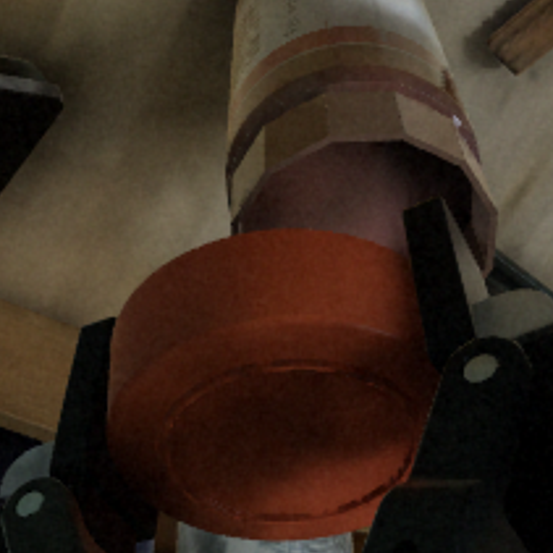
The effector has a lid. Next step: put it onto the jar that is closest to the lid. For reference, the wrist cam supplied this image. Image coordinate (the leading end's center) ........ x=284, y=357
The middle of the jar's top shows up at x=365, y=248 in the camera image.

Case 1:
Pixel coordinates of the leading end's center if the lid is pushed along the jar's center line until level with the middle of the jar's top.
x=279, y=262

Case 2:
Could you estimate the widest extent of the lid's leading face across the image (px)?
344

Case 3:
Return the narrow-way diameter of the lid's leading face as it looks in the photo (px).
233

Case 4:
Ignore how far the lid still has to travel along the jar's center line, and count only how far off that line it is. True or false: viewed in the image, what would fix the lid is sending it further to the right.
True

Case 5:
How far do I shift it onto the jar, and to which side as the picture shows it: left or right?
16 mm to the right

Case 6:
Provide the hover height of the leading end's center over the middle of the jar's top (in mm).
27

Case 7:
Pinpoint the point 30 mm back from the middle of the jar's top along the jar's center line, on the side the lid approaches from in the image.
x=383, y=351

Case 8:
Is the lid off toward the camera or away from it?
away

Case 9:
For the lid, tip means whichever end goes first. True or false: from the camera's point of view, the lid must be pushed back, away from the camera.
False

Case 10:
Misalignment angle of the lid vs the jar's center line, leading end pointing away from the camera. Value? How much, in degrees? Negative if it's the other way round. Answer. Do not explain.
-5

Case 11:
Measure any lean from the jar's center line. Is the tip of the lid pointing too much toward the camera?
Yes

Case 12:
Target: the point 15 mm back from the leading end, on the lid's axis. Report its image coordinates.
x=289, y=424

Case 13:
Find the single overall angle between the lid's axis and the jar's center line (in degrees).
5

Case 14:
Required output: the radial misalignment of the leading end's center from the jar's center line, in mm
16
